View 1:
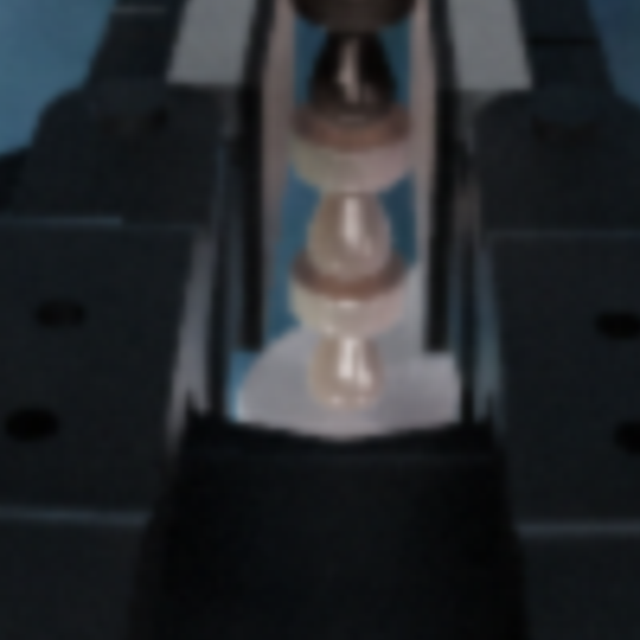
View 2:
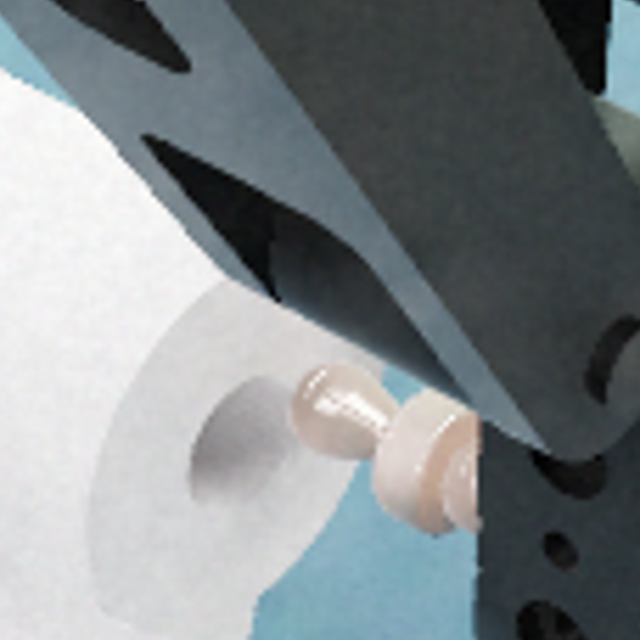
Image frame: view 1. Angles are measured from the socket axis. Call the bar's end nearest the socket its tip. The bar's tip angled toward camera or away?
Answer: away
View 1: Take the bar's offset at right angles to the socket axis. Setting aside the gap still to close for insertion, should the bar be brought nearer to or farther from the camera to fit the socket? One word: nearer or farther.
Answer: farther
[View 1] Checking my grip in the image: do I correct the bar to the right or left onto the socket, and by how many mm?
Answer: Right, 7 mm
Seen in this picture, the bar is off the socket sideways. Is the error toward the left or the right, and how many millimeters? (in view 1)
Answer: Toward the left, 7 mm
